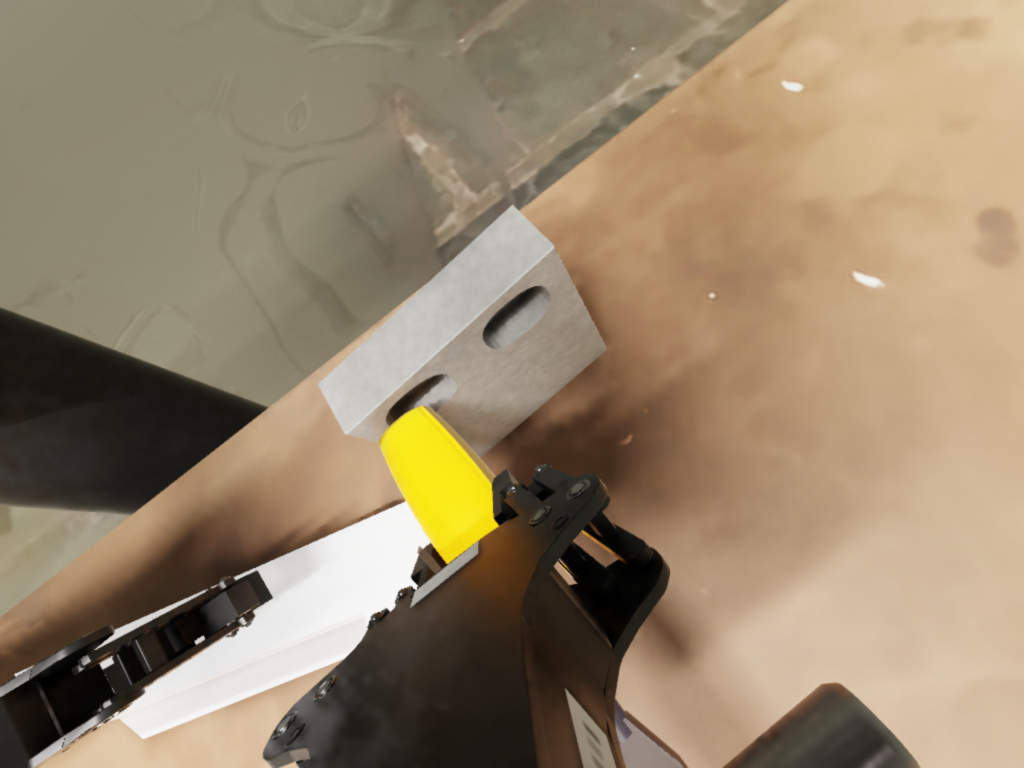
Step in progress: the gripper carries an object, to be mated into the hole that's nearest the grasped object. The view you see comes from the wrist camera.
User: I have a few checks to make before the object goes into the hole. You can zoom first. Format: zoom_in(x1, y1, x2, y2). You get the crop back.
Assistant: zoom_in(200, 320, 480, 600)
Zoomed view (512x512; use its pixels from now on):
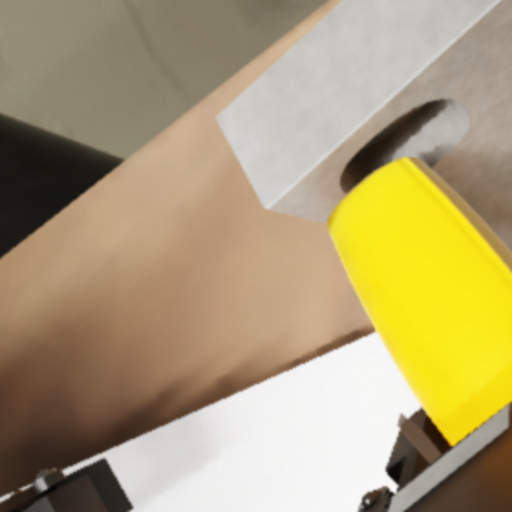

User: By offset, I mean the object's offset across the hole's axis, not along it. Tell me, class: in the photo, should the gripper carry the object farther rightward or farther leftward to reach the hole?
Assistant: It should carry it farther rightward.

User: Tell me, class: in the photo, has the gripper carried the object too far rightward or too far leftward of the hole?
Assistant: It has carried it too far leftward.

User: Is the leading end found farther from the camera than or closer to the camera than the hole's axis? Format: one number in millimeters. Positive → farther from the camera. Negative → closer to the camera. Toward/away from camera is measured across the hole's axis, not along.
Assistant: 0.0

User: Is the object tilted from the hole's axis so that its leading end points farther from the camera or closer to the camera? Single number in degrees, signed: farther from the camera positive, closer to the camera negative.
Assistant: -3.6
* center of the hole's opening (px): [407, 150]
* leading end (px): [370, 186]
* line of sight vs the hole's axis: 60.5°
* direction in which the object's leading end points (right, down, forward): [-0.61, -0.71, 0.35]
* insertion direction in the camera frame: [-0.56, -0.71, 0.42]
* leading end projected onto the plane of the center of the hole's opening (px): [364, 177]
